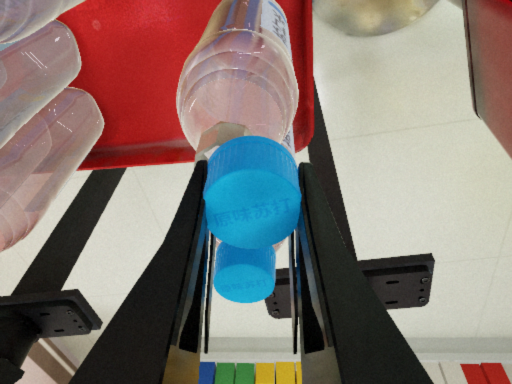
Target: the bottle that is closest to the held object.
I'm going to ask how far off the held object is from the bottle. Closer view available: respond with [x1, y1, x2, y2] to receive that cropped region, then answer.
[140, 60, 330, 250]
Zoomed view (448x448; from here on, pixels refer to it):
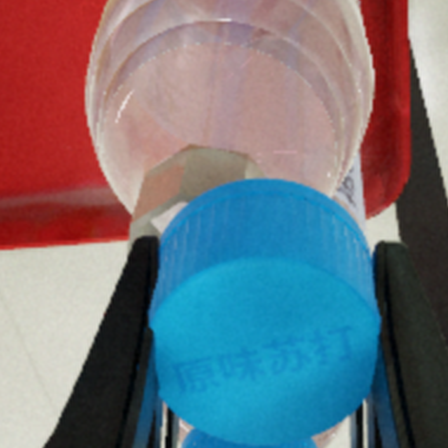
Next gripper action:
Tilt the held object's tail end 2.5 degrees left and 3.7 degrees away from the camera, pivoting on its leading end. Move the held object 9.5 mm left and 9.1 mm away from the camera. Then slide it straight on.
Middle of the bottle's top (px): (201,261)
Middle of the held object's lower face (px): (262,277)
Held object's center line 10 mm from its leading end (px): (263,317)
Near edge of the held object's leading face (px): (277,178)
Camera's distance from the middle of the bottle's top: 14.4 cm
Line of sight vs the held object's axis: 32.3 degrees
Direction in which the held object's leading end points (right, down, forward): [-0.02, -0.57, 0.82]
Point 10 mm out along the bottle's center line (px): (195,299)
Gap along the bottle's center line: 14.9 mm
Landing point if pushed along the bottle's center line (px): (266,221)
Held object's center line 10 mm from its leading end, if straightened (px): (259,321)
